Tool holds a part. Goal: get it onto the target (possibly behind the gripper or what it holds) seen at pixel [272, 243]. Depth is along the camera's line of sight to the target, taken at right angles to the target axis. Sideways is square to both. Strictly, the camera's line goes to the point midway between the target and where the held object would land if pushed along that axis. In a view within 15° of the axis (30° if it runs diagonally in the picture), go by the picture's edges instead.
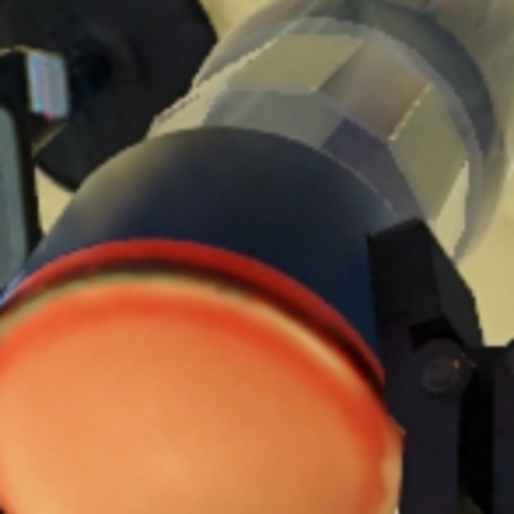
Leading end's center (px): (236, 305)
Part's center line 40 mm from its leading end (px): (174, 456)
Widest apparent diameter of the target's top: 332 px
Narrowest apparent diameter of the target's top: 285 px
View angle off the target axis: 30°
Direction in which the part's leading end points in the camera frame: [0.20, -0.51, 0.84]
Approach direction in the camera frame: [0.34, -0.45, 0.83]
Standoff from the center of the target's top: 11 mm
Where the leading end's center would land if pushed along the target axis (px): (259, 276)
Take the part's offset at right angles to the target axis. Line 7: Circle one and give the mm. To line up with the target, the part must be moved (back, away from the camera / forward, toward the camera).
Forward, toward the camera, 7 mm
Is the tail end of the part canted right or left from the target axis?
Right
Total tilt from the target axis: 8°
